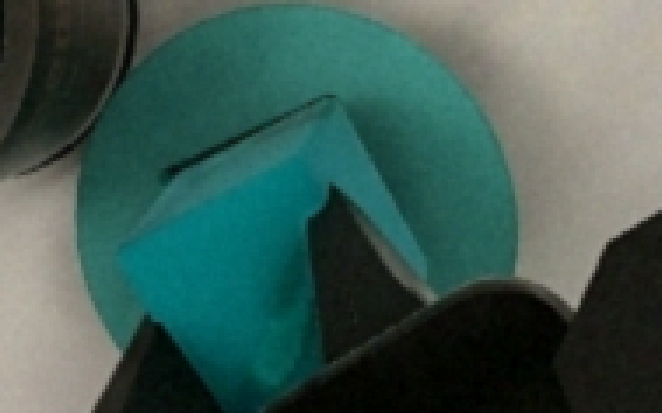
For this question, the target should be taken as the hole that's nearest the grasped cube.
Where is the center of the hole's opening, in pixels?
[286, 224]

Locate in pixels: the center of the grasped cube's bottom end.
[298, 219]

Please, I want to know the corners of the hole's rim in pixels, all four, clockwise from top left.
[156, 172], [334, 90], [424, 279], [240, 355]

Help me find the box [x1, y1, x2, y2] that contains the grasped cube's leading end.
[173, 92, 433, 338]

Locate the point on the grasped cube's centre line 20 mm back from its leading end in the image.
[276, 255]

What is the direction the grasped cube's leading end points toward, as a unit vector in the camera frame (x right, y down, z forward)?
[0.30, -0.15, 0.94]

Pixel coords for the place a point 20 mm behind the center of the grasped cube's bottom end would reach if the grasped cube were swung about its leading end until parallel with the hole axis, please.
[288, 240]

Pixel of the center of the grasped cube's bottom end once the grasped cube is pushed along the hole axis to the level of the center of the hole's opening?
[302, 211]

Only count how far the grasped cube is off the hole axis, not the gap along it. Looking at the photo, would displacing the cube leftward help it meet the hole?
Yes

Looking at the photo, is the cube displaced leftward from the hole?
No

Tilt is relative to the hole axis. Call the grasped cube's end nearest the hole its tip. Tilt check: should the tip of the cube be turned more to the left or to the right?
left

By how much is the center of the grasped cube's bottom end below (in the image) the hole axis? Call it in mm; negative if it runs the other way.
-3.0

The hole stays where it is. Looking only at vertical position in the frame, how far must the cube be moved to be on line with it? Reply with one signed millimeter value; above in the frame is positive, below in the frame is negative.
-3.0 mm

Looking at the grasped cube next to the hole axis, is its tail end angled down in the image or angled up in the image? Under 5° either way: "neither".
Down

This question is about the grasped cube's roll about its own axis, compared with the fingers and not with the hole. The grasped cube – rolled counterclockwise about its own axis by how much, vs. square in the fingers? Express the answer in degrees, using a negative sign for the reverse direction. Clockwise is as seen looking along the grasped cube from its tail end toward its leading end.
-8.7

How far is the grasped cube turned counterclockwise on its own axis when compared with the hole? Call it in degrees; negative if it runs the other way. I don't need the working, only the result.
+3.0

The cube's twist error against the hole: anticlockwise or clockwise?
The twist error is anticlockwise.
